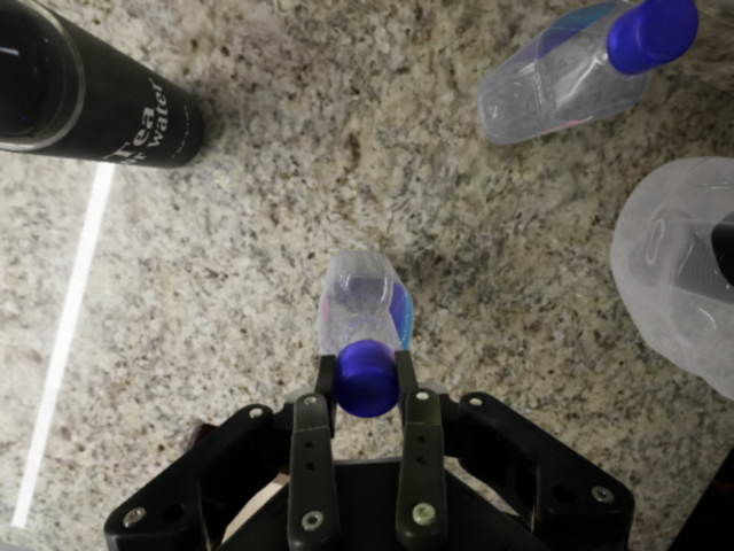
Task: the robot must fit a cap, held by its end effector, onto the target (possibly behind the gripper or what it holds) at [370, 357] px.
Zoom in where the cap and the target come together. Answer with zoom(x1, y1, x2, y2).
zoom(290, 280, 420, 410)
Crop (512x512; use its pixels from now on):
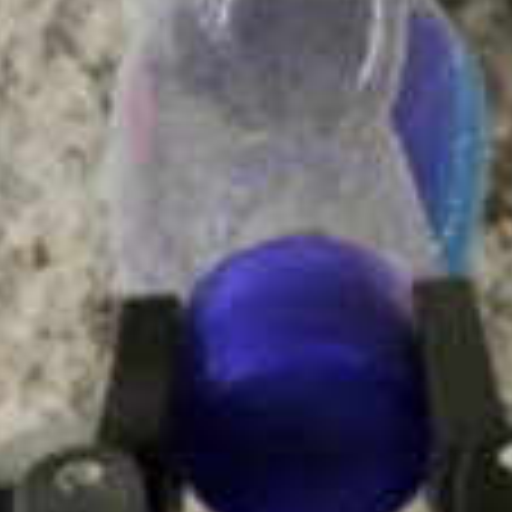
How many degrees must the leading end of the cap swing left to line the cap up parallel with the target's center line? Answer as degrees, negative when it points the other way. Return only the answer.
2.3
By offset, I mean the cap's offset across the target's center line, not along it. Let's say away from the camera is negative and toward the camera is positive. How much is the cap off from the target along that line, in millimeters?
+3 mm
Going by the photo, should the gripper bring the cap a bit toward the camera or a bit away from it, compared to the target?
A bit away from the camera, 3 mm.
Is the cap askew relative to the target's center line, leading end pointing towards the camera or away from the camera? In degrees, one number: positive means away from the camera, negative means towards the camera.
-13.5
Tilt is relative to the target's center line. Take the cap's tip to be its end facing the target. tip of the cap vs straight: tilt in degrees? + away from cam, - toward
-13.5°
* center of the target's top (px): (316, 304)
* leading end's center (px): (302, 336)
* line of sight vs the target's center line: 24.4°
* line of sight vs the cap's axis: 39.0°
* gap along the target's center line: 15 mm
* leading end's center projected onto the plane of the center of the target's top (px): (297, 287)
